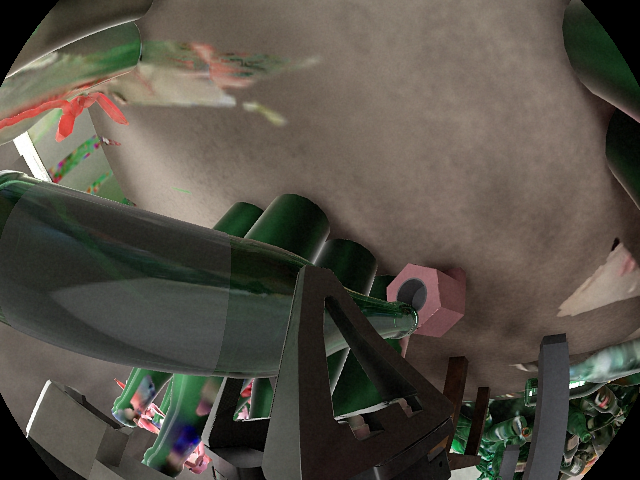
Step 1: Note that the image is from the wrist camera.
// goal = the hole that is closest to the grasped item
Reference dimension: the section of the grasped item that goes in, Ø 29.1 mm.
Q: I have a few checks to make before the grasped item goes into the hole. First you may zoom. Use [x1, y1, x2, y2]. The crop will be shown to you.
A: [290, 260, 450, 420]
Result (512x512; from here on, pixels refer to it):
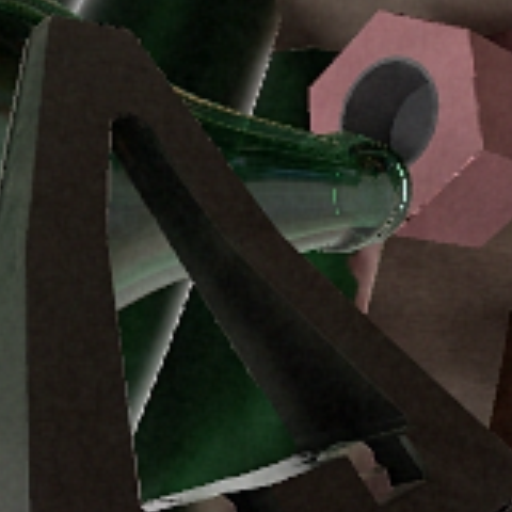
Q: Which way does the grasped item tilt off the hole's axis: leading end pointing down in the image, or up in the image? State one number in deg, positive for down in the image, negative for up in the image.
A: -6.7
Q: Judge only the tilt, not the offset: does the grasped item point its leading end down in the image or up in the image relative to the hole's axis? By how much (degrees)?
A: 6.7° up
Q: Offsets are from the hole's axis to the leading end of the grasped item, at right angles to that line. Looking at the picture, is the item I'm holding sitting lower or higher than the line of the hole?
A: lower
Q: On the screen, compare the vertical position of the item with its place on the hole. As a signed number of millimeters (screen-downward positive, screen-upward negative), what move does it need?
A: -19.9 mm
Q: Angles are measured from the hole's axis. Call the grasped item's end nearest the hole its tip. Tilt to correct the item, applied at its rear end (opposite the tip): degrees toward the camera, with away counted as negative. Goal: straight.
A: -5.5°
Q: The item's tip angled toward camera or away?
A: away
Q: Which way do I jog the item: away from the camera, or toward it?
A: away
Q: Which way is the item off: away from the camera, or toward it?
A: toward
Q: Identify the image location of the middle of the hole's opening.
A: (386, 116)
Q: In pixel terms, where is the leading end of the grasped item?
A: (371, 192)
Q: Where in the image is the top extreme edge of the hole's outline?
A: (402, 61)
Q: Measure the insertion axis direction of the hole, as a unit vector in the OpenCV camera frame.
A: [0.82, 0.36, 0.45]
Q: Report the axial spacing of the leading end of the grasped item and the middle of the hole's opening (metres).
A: 0.0036
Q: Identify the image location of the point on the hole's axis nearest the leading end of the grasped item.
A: (378, 113)
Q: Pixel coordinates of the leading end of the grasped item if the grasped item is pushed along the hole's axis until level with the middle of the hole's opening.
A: (379, 194)
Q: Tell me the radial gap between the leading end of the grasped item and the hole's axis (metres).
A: 0.0207
